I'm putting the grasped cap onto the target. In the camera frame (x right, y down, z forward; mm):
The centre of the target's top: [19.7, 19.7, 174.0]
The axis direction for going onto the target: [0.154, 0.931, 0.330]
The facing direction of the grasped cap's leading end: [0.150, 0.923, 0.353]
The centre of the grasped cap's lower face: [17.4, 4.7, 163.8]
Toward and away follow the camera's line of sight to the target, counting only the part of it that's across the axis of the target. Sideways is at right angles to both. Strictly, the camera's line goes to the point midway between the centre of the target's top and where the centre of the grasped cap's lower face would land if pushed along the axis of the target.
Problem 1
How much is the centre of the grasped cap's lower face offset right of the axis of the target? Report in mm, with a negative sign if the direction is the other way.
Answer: 0.7
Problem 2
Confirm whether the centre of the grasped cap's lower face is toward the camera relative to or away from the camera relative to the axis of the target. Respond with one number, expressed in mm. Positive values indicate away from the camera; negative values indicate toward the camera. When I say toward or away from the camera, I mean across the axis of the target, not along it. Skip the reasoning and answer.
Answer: -4.6
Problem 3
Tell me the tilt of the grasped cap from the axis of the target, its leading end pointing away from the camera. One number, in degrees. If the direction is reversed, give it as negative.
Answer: 1.4
